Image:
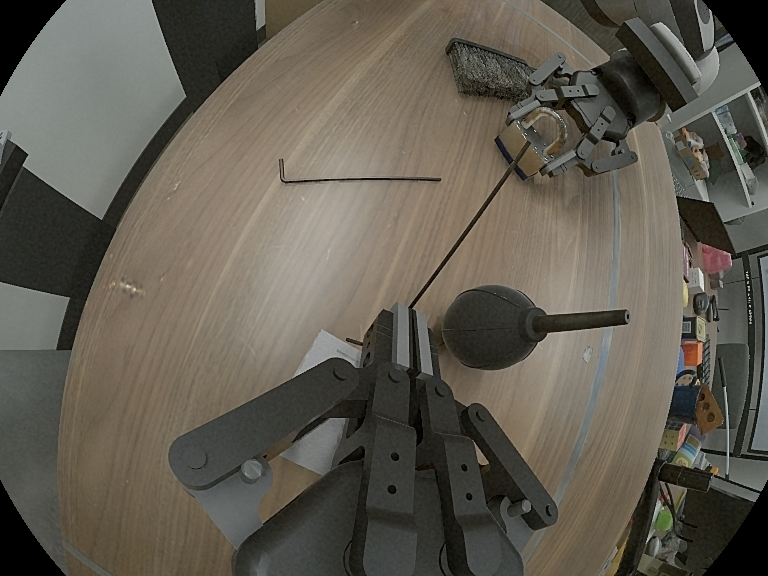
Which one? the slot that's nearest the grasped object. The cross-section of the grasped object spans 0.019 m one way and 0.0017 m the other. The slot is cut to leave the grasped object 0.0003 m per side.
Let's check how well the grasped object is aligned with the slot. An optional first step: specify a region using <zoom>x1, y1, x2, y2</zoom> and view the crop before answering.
<zoom>310, 260, 470, 420</zoom>
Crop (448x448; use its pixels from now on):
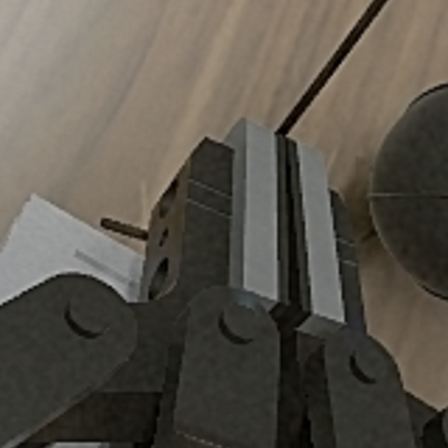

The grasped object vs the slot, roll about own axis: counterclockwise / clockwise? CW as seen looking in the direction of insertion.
counterclockwise

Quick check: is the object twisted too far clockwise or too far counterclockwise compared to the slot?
counterclockwise

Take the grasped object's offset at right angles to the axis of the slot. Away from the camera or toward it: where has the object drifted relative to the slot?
Away from it

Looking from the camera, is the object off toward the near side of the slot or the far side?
Far side

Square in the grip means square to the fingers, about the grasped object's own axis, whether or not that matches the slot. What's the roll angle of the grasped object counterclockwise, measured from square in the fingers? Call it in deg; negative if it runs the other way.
+7.8

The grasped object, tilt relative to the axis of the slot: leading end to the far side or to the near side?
far side

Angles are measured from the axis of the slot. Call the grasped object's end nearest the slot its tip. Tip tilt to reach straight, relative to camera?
13.6° toward the camera.
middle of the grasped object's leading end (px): (145, 241)
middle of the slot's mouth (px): (121, 278)
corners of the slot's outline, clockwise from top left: (75, 249), (169, 300), (168, 307), (73, 256)
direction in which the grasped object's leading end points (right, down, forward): [-0.47, 0.71, 0.52]
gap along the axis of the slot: 8.0 mm
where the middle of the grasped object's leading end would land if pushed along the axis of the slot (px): (124, 272)
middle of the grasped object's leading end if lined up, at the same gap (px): (144, 247)
